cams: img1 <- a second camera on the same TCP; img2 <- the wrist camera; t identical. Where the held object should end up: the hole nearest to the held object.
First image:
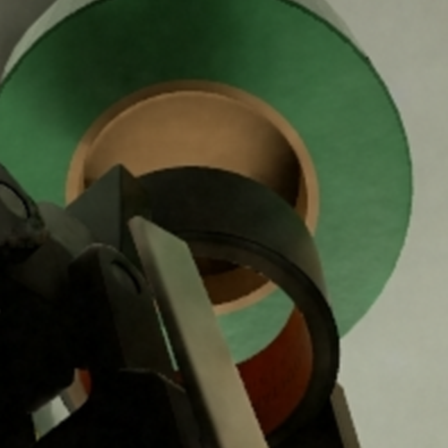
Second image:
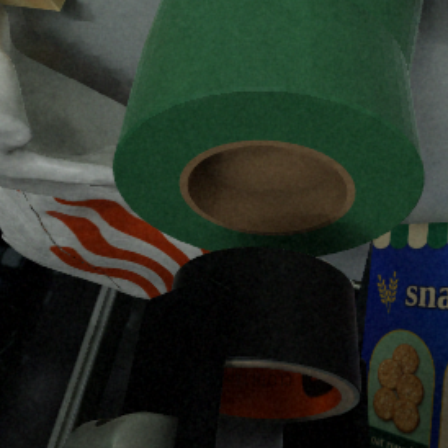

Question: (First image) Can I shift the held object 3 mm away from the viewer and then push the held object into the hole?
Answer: Not yet. That move goes the wrong way. Tilt the held object's back end 4 degrees toward the viewer, pivoting on its leading end. Shift the held object 3 mm toward the viewer. Then push it straight in.
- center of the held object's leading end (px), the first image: (193, 283)
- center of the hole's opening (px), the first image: (192, 204)
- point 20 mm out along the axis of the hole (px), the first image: (194, 242)
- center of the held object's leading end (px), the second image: (263, 292)
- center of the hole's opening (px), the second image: (267, 194)
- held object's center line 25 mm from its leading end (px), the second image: (258, 393)
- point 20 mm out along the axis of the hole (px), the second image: (264, 255)
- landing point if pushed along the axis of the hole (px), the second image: (268, 188)
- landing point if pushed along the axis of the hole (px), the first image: (191, 217)
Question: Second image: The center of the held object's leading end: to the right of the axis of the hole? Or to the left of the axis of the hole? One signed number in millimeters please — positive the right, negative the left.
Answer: 0
